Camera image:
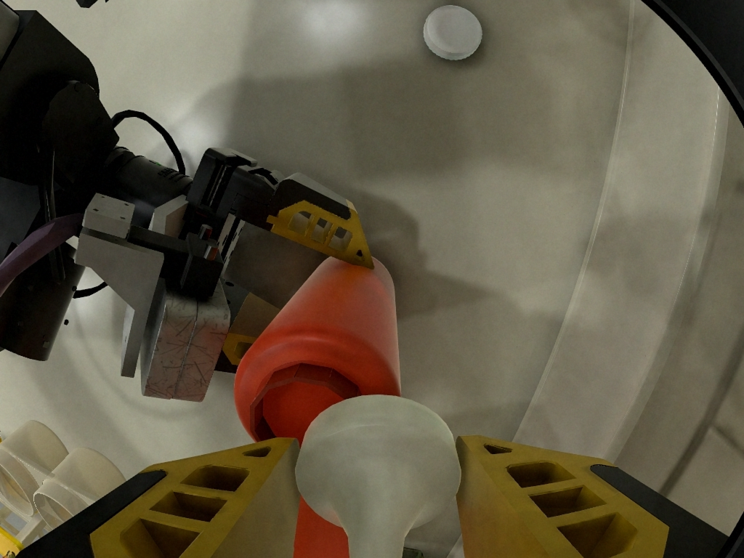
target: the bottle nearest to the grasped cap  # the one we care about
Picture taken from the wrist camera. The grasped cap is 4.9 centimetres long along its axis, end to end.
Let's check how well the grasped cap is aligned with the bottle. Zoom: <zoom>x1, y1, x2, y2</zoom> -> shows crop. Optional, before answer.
<zoom>130, 108, 580, 558</zoom>
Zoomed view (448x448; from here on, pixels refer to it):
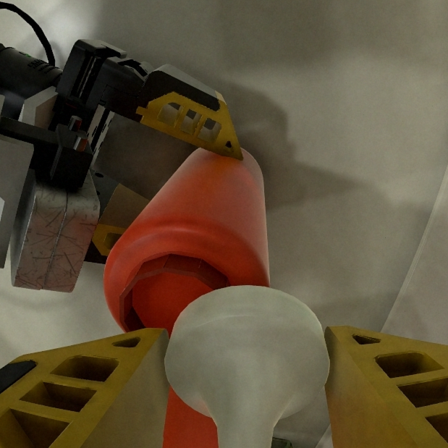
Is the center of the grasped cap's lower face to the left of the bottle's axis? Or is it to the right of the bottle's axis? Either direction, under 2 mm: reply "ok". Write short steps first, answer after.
Leading end at (247, 345), bottle at (176, 321)
Gap along the axis ≈ 7.4 mm
Pushed straight on, it lands at (248, 328)
Its miss has a component of 72.6 px to the right
Scale that way ≈ 3.56 px/mm
Offset = 72.6 / 3.56 = 20.4 mm
Final answer: right
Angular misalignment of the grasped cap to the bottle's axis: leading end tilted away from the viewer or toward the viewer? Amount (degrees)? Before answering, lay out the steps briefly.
Leading end at (247, 345)
30 mm back along its center line: (244, 435)
If it were straight, that would be at (244, 433)
The difference has a component of 1.8 px away from the viewer
At about 2.8 px/mm, that's 1.8 / 2.8 = 0.6 mm
Its back end leans asin(0.6 / 30) = 1° that way, so its leading end points toward the viewer
Final answer: 1 degree toward
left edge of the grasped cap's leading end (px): (172, 332)
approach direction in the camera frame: [0.03, -0.24, 0.97]
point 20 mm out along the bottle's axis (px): (161, 367)
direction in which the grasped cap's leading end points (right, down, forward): [0.03, -0.26, 0.97]
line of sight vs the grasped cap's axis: 41 degrees
